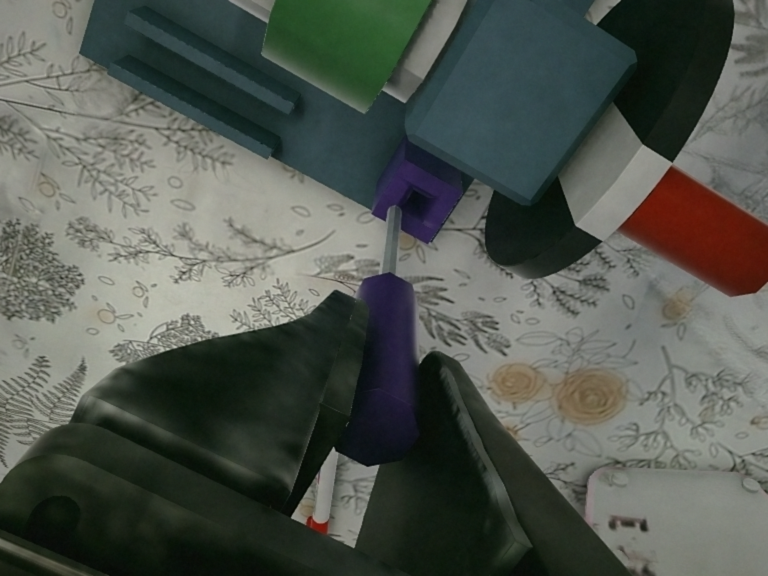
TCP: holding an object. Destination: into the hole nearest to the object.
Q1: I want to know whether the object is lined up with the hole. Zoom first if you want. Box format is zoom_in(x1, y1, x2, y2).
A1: zoom_in(330, 160, 470, 300)
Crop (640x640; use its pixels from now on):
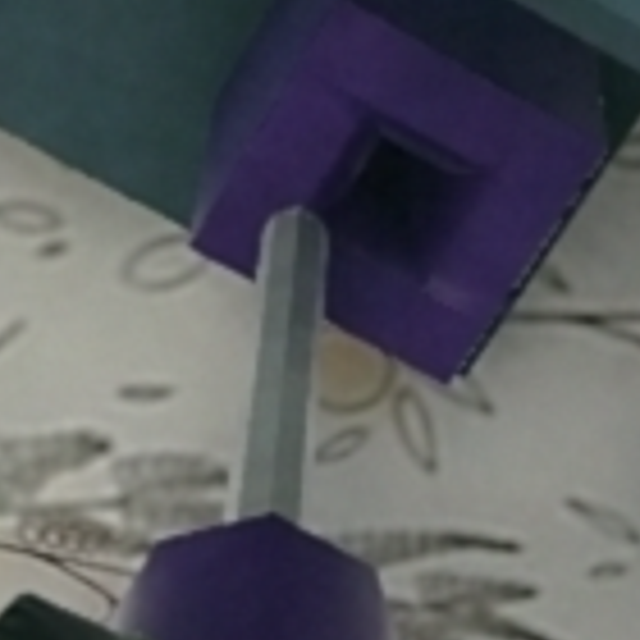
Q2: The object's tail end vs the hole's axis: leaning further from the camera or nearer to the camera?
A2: Nearer
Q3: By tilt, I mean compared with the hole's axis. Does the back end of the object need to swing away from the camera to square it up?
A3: Yes
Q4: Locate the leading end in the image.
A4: (296, 231)
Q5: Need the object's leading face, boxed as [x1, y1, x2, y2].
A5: [267, 203, 325, 259]
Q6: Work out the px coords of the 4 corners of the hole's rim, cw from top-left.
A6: (372, 112), (487, 176), (418, 282), (304, 221)
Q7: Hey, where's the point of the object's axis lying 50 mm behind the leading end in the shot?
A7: (274, 438)
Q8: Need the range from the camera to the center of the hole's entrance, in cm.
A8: 24.8 cm
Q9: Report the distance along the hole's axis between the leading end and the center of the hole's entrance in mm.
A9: 5.0 mm
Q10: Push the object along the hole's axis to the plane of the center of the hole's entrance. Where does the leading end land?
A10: (298, 208)
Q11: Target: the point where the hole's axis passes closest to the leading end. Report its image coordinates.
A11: (395, 222)
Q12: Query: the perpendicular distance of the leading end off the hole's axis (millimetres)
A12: 8.3 mm
